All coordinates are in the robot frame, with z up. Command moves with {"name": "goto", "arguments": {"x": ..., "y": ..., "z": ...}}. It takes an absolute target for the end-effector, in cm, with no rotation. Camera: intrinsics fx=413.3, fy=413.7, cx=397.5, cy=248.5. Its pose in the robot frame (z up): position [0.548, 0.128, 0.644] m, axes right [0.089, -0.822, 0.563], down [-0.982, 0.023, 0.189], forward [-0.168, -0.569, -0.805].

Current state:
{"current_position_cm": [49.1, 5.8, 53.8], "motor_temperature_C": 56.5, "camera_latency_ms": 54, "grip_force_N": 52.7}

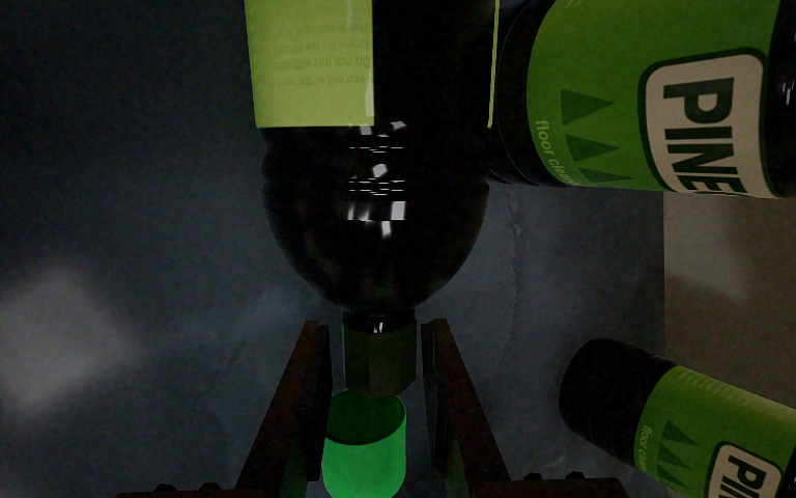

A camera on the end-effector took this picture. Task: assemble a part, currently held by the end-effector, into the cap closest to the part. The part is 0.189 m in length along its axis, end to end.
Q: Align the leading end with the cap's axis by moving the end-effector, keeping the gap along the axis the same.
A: {"name": "goto", "arguments": {"x": 49.0, "y": 6.6, "z": 53.8}}
